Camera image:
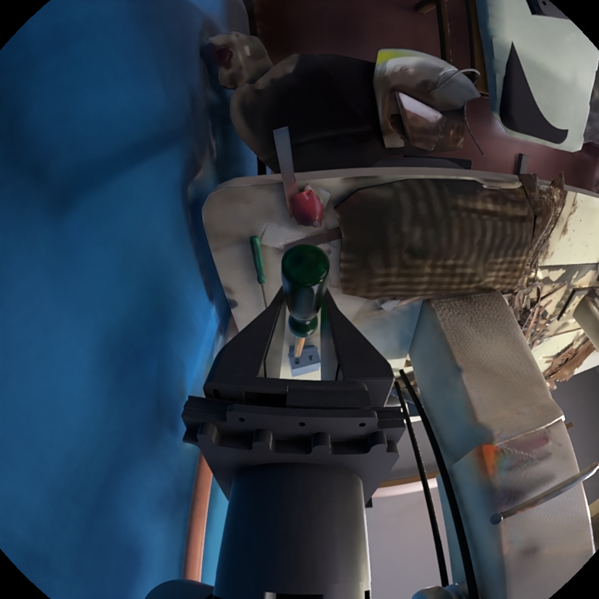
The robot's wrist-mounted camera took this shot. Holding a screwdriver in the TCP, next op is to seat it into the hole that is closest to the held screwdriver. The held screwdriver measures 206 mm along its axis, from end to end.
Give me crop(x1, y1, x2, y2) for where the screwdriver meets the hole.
crop(230, 290, 330, 390)
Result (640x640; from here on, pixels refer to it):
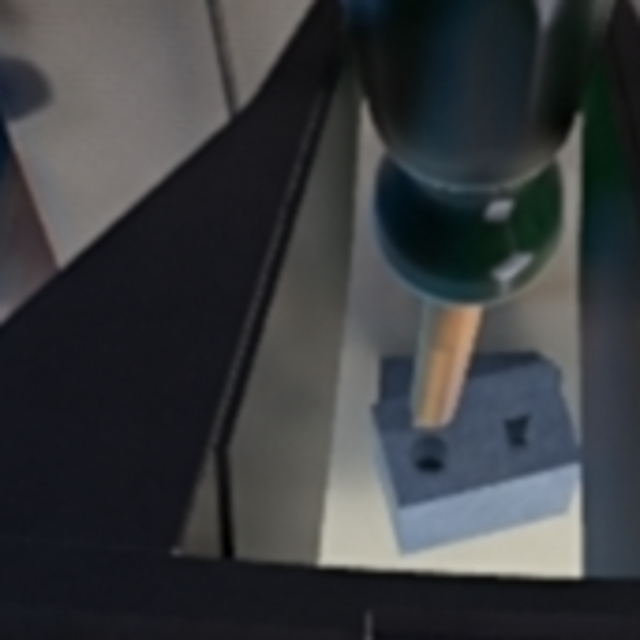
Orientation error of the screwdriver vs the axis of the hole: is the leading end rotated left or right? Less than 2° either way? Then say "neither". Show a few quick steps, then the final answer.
Leading end at (429, 422)
50 mm back along its center line: (433, 354)
If it were straight, that would be at (433, 327)
The difference has a component of 1.2 px right
At about 6.56 px/mm, that's 1.2 / 6.56 = 0.2 mm
Its tail end leans asin(0.2 / 50) = 0° that way
Answer: neither
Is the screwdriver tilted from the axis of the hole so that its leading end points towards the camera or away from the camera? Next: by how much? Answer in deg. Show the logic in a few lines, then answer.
If it were straight, the screwdriver would be seen about 17° from end-on
It's seen about 12° from end-on
Its tail end leans 17 - 12 = 5° towards the camera, so its leading end points away from the camera
Answer: Away, 5°
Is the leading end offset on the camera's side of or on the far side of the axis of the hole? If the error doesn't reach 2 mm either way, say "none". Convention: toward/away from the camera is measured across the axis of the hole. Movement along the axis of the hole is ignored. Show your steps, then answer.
Leading end at (429, 422), hole at (428, 453)
Gap along the axis ≈ 1.2 mm
Pushed straight in, it lands at (429, 424)
Its miss has a component of 29.3 px away from the camera
Scale that way ≈ 5.29 px/mm
Offset = 29.3 / 5.29 = 5.5 mm
Answer: Far side
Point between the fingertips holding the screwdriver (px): (485, 22)
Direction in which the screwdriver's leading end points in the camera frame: [-0.02, 0.41, 0.91]
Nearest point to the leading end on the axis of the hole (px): (428, 452)
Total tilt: 5°
